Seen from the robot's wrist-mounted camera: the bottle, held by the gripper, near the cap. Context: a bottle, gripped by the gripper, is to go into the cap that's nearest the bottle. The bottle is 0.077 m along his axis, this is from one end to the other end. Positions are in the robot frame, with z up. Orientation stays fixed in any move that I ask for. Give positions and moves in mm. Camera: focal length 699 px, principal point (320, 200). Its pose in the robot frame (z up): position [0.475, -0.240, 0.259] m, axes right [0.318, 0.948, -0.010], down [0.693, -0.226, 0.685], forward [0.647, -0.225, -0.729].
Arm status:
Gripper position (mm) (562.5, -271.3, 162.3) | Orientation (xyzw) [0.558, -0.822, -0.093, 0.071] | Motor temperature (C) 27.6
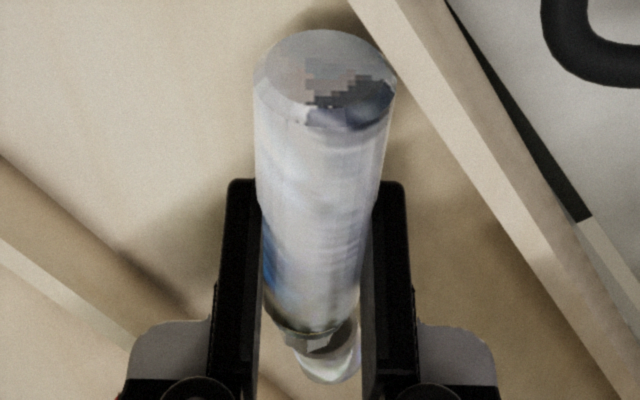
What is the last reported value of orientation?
[0.558, -0.822, -0.093, 0.071]

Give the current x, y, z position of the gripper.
(562.5, -271.3, 162.3)
